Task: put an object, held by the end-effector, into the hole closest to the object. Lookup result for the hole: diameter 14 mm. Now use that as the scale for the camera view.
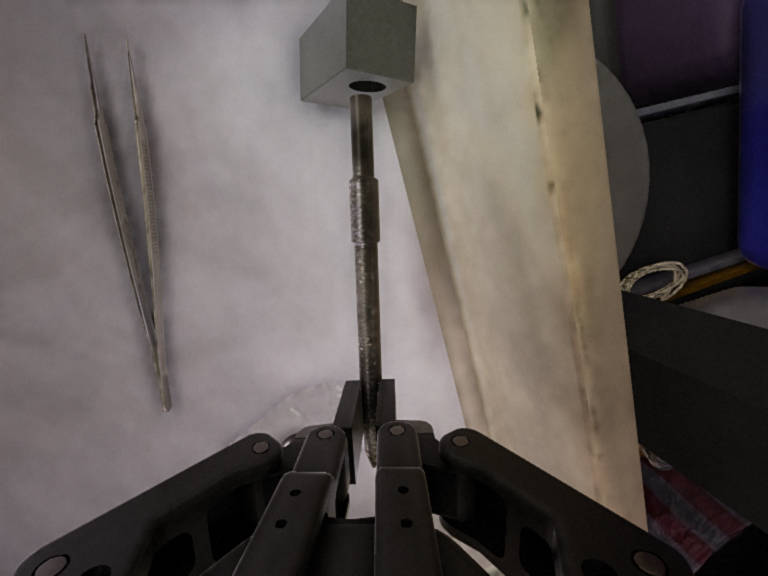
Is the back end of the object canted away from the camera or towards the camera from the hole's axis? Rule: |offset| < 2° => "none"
towards

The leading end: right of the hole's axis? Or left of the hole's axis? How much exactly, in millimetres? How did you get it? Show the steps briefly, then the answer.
Leading end at (360, 97), hole at (367, 86)
Gap along the axis ≈ 4.3 mm
Pushed straight in, it lands at (360, 85)
Its miss has a component of 6.6 px left
Scale that way ≈ 2.68 px/mm
Offset = 6.6 / 2.68 = 2.5 mm
=> left, 2.5 mm

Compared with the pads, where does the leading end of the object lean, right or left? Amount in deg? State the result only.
0°

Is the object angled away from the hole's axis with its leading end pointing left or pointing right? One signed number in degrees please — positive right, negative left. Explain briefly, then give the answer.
Leading end at (360, 97)
50 mm back along its center line: (365, 232)
If it were straight, that would be at (359, 232)
The difference has a component of 6.4 px right
At about 2.52 px/mm, that's 6.4 / 2.52 = 2.5 mm
Its back end leans asin(2.5 / 50) = 3° that way, so its leading end points left
=> -3
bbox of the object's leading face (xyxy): [349, 93, 371, 101]
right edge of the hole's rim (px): (386, 87)
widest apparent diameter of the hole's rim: 37 px
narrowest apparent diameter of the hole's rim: 11 px
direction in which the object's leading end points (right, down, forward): [-0.03, -0.99, -0.14]
